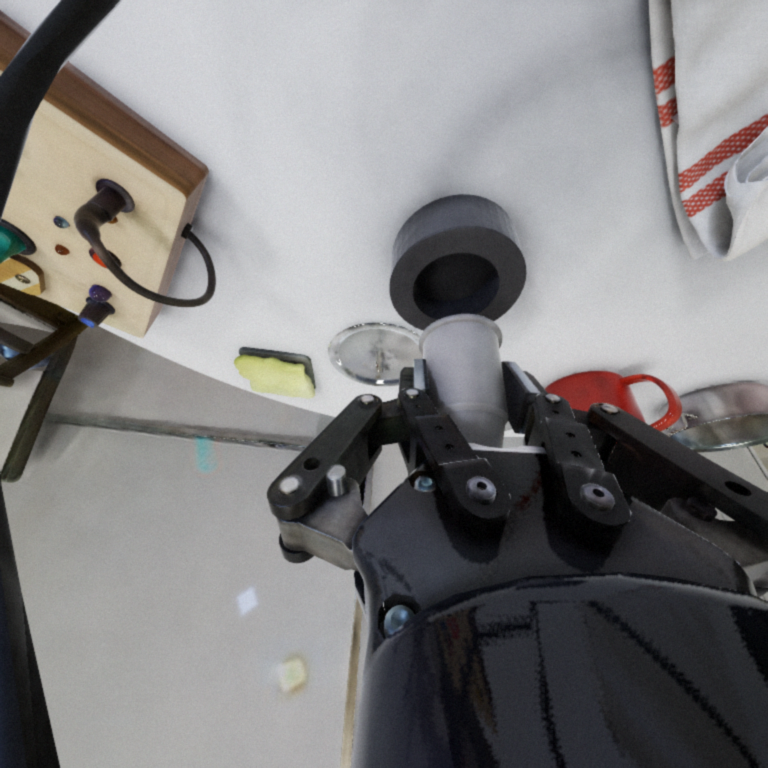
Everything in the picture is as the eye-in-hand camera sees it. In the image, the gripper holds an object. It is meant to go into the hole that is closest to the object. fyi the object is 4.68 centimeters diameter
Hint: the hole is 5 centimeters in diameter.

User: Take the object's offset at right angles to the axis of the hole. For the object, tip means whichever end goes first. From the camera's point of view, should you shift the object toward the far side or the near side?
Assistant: The near side
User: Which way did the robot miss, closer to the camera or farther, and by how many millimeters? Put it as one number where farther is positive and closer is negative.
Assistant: +13 mm
